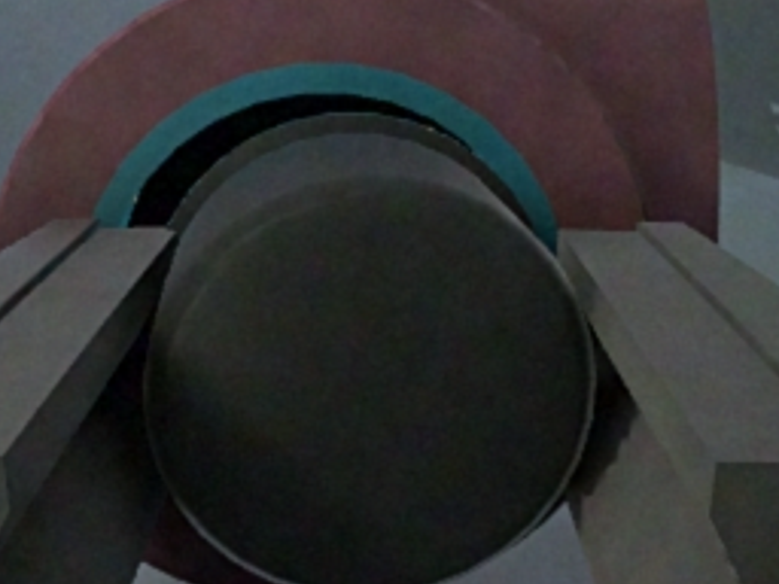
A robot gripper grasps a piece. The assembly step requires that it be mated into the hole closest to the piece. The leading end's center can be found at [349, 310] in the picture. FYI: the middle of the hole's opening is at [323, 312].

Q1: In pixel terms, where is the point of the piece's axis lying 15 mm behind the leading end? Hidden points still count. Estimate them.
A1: [362, 361]
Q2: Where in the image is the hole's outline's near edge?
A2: [285, 95]
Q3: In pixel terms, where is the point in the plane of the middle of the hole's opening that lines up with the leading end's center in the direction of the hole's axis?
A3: [349, 308]
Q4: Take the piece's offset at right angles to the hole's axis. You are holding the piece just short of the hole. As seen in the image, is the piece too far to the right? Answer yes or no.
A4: Yes
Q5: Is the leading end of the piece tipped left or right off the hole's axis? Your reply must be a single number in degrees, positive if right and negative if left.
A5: -1
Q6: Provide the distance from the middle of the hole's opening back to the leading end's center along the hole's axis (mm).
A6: 0.9
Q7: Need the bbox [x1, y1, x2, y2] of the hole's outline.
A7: [105, 93, 541, 509]
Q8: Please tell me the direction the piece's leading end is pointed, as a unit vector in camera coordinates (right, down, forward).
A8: [-0.09, -0.42, 0.90]
